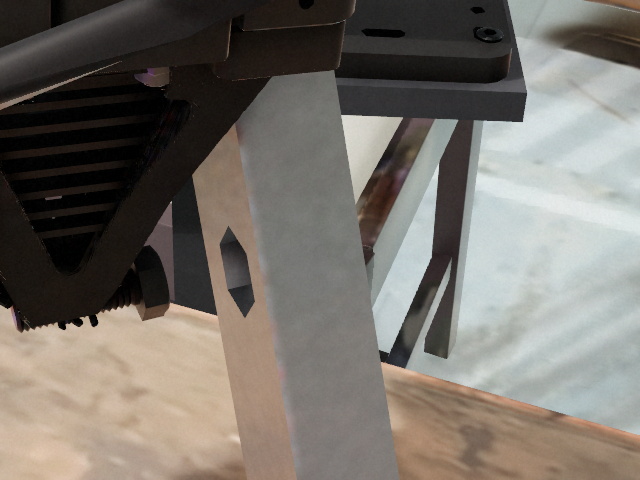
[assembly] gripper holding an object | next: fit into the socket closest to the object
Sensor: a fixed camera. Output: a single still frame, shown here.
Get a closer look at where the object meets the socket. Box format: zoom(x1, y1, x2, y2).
zoom(0, 60, 360, 420)
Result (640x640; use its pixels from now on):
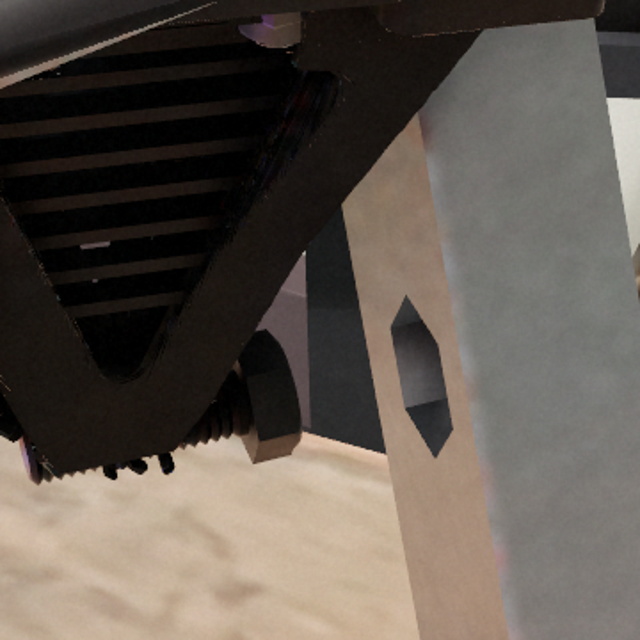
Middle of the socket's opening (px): (420, 377)
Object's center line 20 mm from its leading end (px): (114, 431)
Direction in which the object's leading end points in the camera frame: [0.92, -0.22, 0.31]
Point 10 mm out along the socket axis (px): (340, 396)
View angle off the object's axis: 79°
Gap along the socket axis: 16.1 mm
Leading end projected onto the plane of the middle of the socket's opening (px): (416, 360)
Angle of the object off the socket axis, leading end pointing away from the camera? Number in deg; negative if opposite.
-2
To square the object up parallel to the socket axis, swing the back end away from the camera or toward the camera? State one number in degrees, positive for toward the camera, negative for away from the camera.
2
